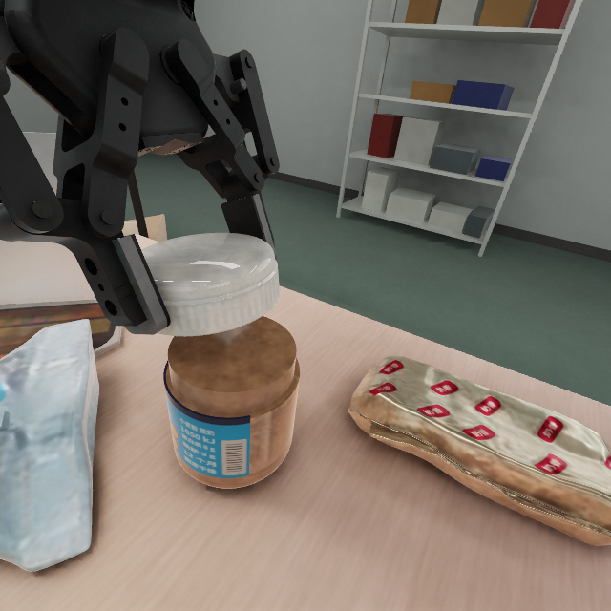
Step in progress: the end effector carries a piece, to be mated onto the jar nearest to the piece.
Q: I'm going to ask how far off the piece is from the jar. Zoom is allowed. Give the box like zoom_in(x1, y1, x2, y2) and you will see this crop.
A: zoom_in(60, 180, 360, 480)
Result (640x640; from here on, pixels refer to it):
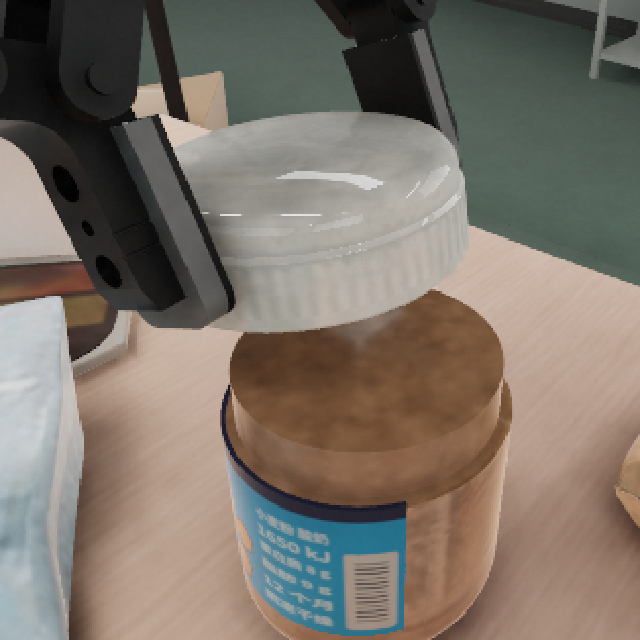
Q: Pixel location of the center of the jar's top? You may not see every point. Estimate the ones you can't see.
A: [371, 354]
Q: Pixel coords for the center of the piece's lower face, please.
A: [318, 251]
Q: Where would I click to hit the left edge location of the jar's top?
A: [228, 362]
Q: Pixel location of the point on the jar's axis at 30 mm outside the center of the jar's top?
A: [370, 242]
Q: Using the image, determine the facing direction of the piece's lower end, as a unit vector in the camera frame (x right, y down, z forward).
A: [0.04, 0.88, 0.47]
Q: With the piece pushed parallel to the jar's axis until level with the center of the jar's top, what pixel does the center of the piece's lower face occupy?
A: [321, 317]
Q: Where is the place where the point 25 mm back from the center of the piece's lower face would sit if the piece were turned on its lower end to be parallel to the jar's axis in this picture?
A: [313, 152]
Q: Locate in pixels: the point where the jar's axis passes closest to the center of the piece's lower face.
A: [371, 286]
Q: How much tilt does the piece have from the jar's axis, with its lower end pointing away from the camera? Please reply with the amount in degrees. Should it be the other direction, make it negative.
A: -5
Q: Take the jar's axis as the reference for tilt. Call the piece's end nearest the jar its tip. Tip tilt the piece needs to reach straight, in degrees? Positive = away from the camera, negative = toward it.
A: +5°
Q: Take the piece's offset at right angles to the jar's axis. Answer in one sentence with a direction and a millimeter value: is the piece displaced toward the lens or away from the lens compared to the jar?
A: It is displaced 15.3 mm away from the lens.
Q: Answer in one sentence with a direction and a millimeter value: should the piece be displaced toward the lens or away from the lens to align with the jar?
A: It should be displaced 15.3 mm toward the lens.
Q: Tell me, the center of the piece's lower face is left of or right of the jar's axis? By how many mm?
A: Left, 11.4 mm
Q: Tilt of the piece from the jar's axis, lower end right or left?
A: Right
